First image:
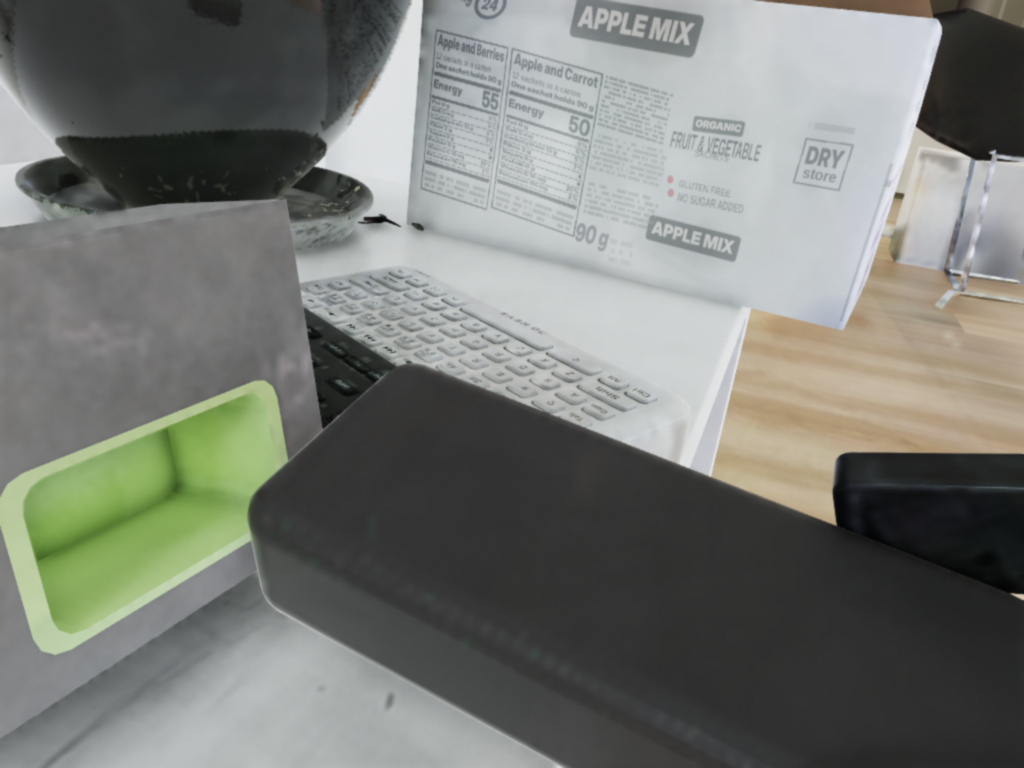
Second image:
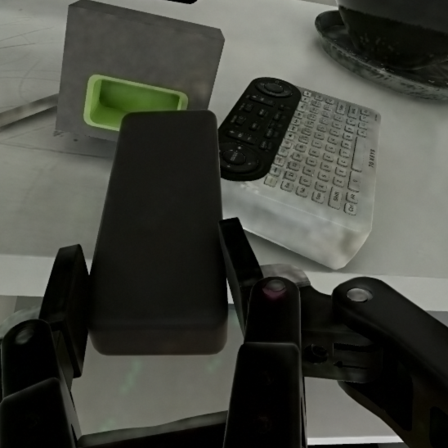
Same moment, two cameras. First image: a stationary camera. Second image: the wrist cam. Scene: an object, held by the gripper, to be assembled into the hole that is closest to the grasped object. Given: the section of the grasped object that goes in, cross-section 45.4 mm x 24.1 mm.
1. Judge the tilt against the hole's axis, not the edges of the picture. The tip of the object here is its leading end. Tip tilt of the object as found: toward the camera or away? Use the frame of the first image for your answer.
As found, the tip is tilted 11° toward the camera.
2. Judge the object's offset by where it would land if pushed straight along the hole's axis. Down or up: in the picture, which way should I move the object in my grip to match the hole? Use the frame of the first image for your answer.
down
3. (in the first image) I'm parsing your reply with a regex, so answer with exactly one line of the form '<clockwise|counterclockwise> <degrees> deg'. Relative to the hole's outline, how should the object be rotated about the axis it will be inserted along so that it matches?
clockwise 15 deg
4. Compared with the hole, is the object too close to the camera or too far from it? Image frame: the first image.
Too far
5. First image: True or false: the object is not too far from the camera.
False
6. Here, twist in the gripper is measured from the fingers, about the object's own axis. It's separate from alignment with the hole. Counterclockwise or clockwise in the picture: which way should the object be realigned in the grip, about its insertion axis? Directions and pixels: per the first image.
counterclockwise
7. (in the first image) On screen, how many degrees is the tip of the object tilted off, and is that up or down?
13°, up
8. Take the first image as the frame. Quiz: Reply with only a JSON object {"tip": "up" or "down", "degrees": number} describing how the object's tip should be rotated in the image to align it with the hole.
{"tip": "down", "degrees": 13}
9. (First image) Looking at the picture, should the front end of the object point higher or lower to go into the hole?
lower
